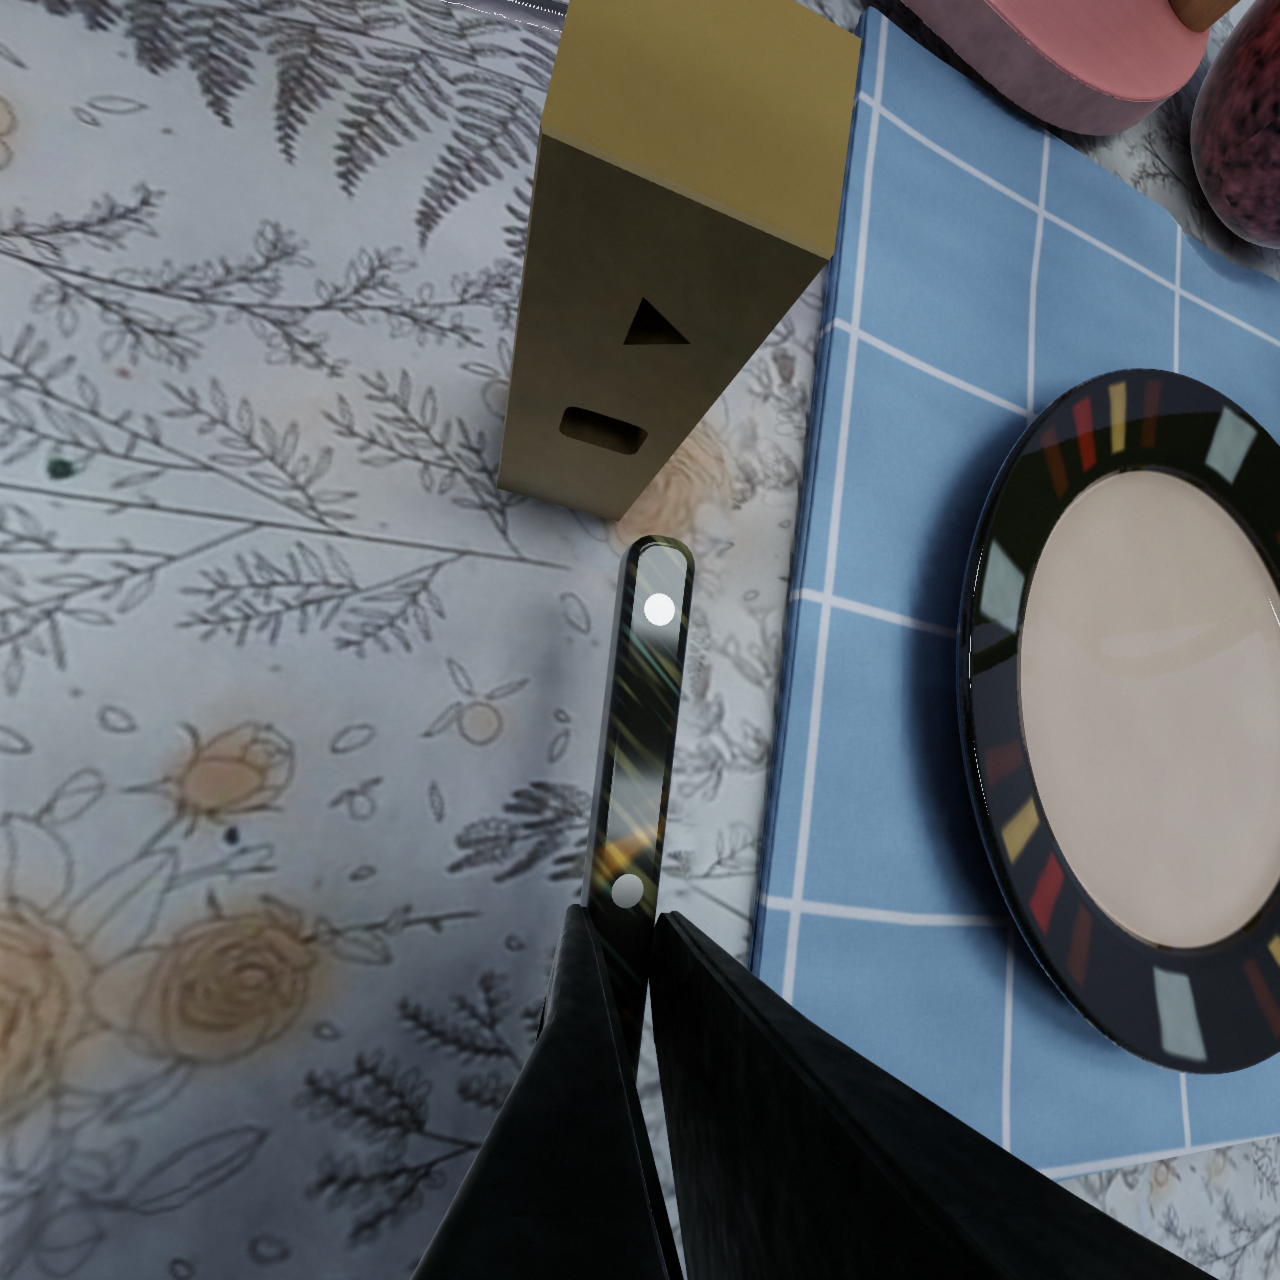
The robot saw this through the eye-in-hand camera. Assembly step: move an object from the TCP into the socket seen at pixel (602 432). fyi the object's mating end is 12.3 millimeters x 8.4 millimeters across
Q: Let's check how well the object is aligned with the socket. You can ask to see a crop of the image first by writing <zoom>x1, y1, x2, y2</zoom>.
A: <zoom>470, 370, 970, 870</zoom>
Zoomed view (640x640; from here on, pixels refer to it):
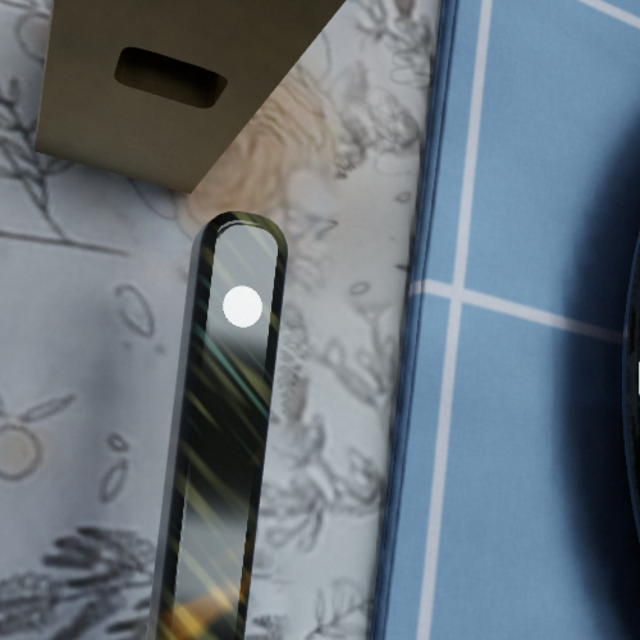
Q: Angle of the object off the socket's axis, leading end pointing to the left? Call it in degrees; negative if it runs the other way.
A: 3
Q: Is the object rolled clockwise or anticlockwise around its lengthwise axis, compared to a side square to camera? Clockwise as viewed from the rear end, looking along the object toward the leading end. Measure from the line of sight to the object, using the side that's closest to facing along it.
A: Clockwise
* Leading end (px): (243, 216)
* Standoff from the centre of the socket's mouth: 16.8 mm
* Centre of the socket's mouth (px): (170, 79)
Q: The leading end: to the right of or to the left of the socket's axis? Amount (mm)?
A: Right, 13.3 mm
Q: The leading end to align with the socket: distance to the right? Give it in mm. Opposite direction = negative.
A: -13.3
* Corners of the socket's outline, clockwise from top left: (124, 42), (232, 77), (209, 111), (111, 81)
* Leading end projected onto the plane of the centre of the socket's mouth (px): (262, 105)
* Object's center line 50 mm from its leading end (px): (201, 585)
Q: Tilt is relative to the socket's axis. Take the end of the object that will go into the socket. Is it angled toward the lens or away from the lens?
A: Toward the lens
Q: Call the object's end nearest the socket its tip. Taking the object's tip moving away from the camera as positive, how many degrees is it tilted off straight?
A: -4°
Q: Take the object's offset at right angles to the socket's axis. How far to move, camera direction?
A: 1.9 mm toward the camera.
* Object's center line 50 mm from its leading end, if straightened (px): (179, 588)
